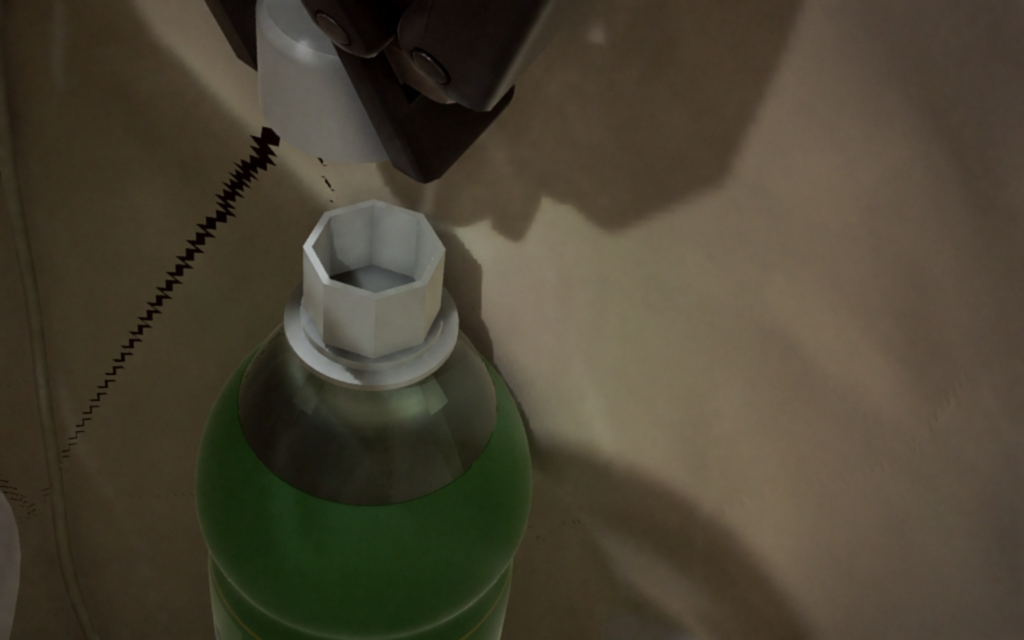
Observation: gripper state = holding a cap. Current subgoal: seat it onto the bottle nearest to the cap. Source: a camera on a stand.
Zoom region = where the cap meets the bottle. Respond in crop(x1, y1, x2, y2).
crop(110, 40, 510, 440)
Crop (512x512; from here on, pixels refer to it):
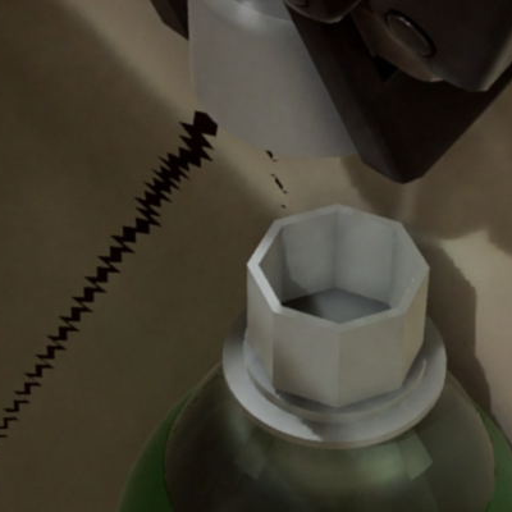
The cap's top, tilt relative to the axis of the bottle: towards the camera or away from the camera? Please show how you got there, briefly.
If it were straight, the cap would be seen about 50° from end-on
It's seen about 49° from end-on
Its top leans 50 - 49 = 1° towards the camera, so its bottom points away from the camera
Answer: Towards
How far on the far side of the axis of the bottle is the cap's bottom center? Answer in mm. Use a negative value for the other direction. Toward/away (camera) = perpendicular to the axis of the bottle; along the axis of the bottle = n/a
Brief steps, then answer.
Bottom at (314, 72), bottle at (339, 265)
Gap along the axis ≈ 34.7 mm
Pushed straight on, it lands at (309, 272)
Its miss has a component of 8.1 px towards the camera
Scale that way ≈ 5.24 px/mm
Offset = 8.1 / 5.24 = 1.5 mm
Answer: -1.5
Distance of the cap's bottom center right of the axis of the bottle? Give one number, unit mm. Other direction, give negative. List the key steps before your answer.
Bottom at (314, 72), bottle at (339, 265)
Gap along the axis ≈ 34.7 mm
Pushed straight on, it lands at (309, 272)
Its miss has a component of 30.0 px left
Scale that way ≈ 7.39 px/mm
Offset = 30.0 / 7.39 = 4.1 mm
Answer: -4.1
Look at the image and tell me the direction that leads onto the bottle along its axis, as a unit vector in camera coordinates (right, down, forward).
[-0.10, 0.67, 0.74]
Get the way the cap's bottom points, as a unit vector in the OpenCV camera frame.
[-0.10, 0.65, 0.75]
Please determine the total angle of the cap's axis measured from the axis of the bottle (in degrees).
2
